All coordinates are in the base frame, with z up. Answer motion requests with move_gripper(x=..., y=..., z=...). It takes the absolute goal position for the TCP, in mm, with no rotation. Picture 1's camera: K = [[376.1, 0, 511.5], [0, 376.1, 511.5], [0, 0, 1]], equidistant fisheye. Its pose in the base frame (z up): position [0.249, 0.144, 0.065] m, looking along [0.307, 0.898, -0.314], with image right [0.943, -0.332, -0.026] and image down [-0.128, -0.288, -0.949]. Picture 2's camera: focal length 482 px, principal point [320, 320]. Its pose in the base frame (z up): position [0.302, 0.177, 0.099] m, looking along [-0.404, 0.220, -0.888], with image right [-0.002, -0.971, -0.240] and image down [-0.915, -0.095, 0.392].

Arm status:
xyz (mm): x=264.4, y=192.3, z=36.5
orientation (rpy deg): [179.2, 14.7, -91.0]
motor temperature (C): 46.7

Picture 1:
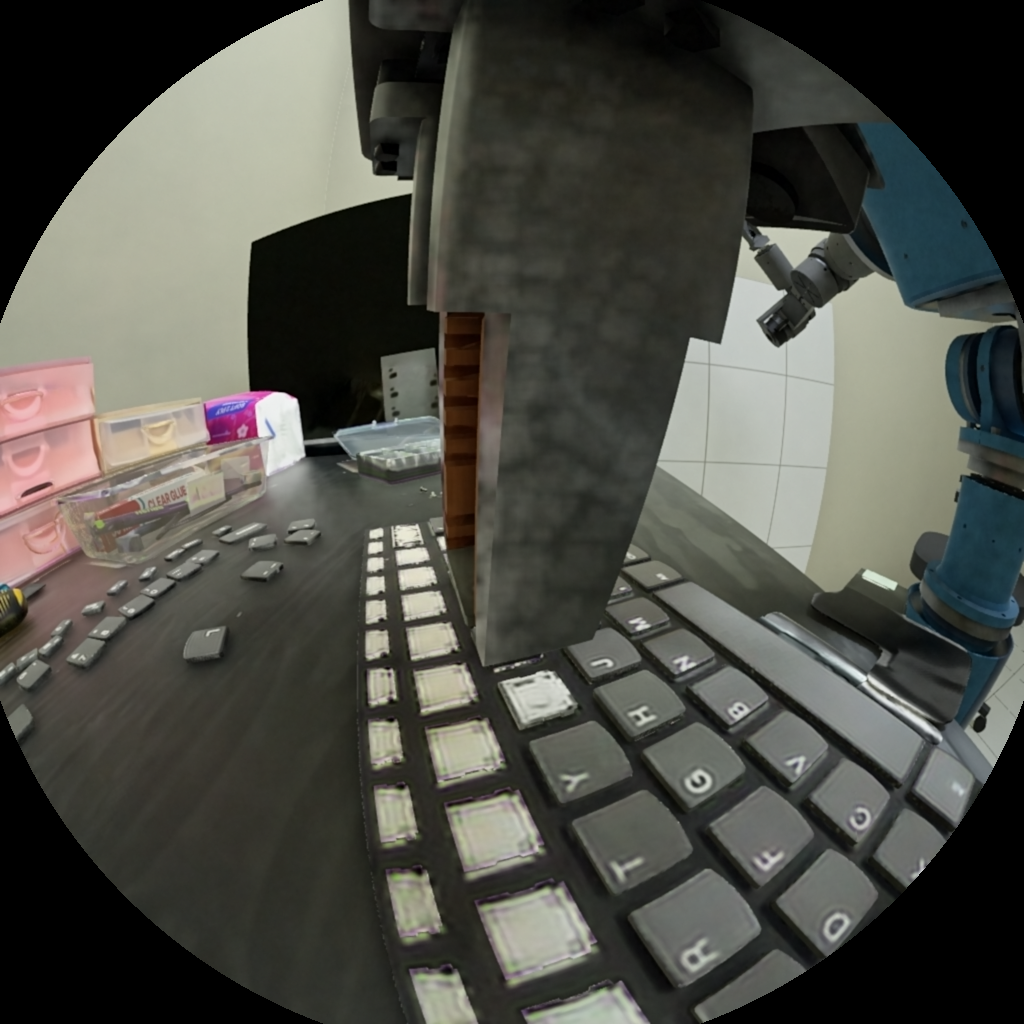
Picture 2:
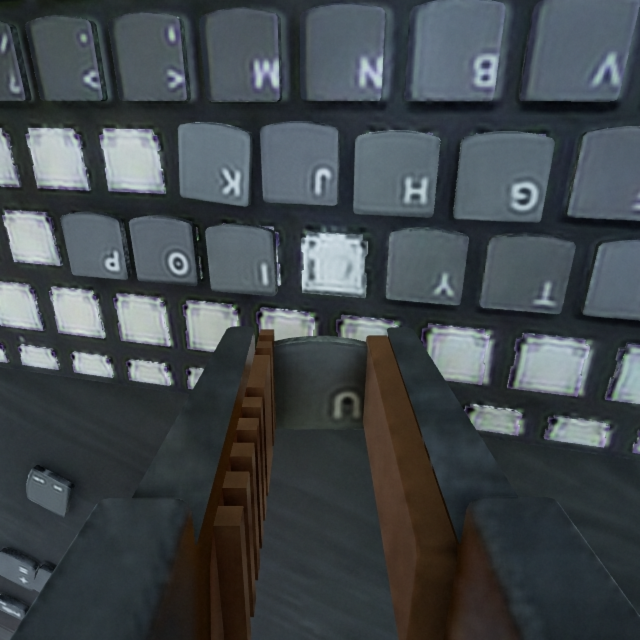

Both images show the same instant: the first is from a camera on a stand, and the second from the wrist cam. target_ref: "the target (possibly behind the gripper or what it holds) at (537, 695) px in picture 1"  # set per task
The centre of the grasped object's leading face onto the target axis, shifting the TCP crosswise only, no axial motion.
move_gripper(x=272.2, y=197.5, z=36.5)

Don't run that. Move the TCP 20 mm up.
move_gripper(x=264.4, y=192.3, z=56.5)
